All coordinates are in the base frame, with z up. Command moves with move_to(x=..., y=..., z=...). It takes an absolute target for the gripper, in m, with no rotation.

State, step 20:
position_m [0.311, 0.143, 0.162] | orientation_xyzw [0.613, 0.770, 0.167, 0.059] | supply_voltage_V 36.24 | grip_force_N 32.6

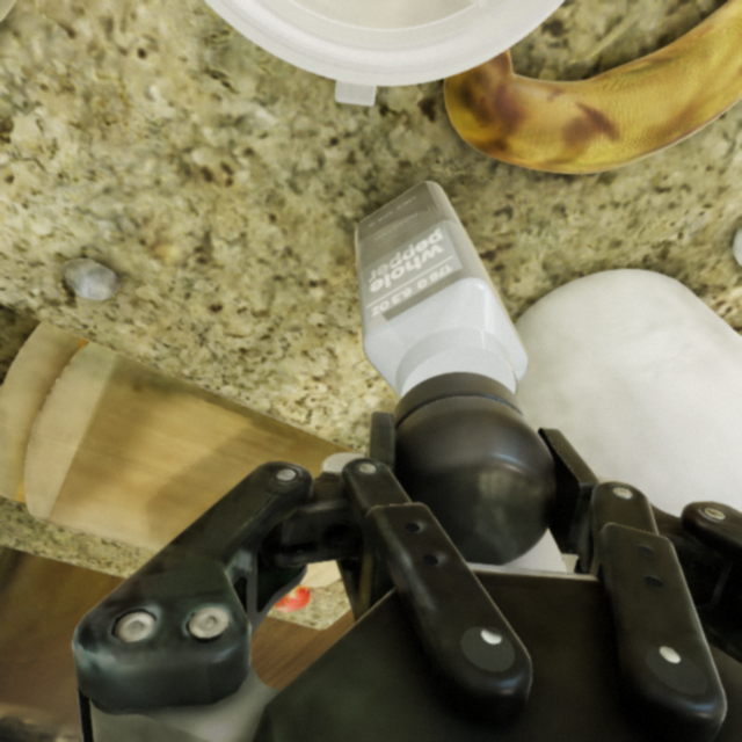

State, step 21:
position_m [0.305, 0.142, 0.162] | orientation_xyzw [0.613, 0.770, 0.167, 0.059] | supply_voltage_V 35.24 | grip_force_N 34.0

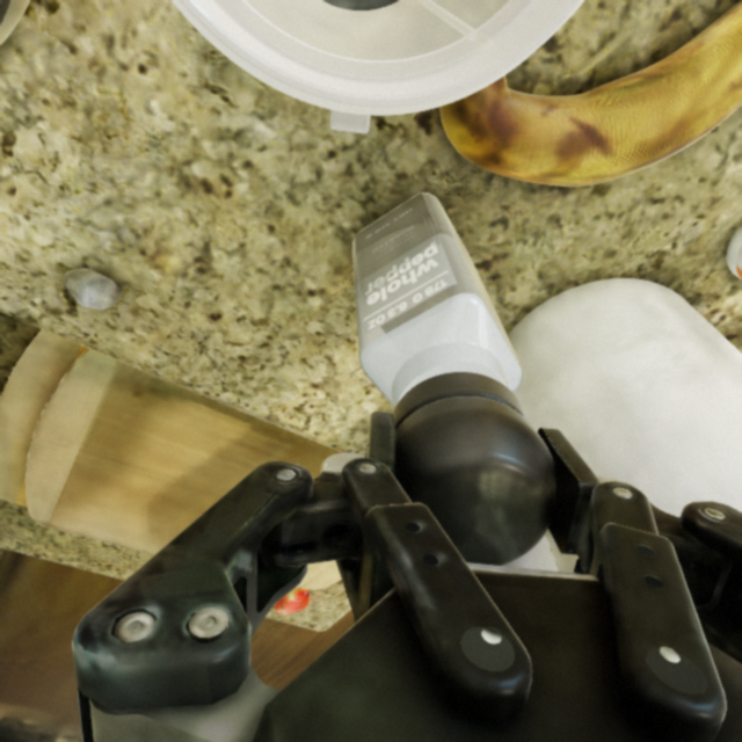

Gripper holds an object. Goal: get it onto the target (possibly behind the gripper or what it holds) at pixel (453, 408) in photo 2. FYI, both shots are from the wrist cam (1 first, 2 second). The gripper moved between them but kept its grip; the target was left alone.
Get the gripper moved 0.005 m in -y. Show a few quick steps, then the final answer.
Now at [0.305, 0.142, 0.162]
Move by [0.000, -0.005, 0.000]
x: 0.305 + 0.000 = 0.305
y: 0.142 - 0.005 = 0.137
z: 0.162 + 0.000 = 0.162
Answer: move_to(x=0.305, y=0.137, z=0.162)

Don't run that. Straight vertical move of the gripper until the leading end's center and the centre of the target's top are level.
move_to(x=0.305, y=0.142, z=0.151)

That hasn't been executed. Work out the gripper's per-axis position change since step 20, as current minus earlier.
[-0.006, -0.001, 0.000]
